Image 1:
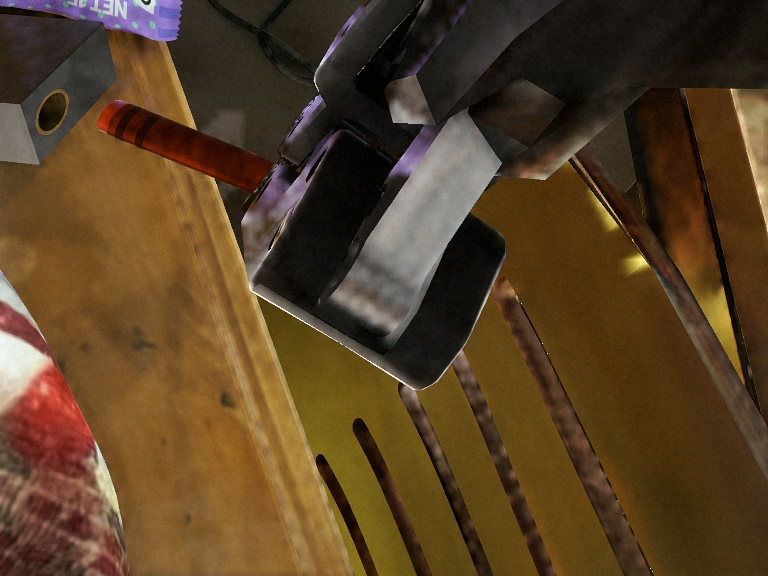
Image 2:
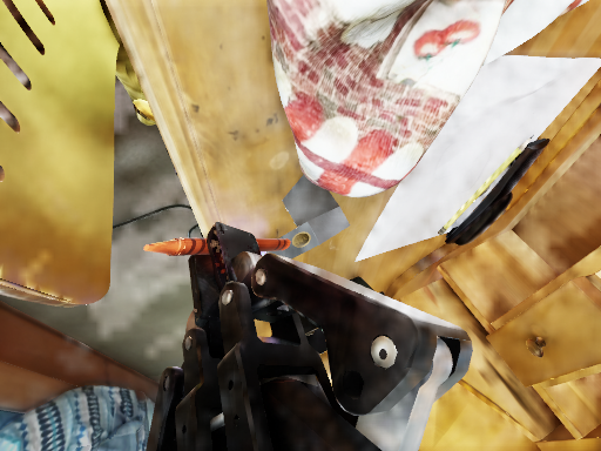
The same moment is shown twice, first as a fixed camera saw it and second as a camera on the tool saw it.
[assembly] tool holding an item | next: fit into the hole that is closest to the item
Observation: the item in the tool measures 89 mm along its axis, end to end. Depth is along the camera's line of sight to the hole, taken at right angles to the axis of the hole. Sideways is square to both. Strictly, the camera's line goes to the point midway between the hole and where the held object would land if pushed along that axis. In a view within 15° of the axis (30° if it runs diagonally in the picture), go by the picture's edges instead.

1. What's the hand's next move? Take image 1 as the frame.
Swing the item's rear end 16° toward the top of the picture and 4° to the near side, pivoting on its leading end. Move the item 1 mm toward the bottom of the picture and 5 mm to the near side. Then push it straight in.
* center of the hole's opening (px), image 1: (52,111)
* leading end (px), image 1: (108,114)
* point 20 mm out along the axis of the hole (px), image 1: (129,119)
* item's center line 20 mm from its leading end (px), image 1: (182,144)
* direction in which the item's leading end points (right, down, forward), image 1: [-0.92, -0.38, 0.09]
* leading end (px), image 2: (283,244)
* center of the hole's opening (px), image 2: (301,239)
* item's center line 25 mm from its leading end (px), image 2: (256,245)
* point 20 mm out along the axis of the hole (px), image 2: (283,249)
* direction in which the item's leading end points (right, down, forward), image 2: [0.55, 0.04, 0.83]
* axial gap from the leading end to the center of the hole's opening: 12 mm
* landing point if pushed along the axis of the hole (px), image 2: (293,239)
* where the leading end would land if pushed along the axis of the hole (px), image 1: (65,110)
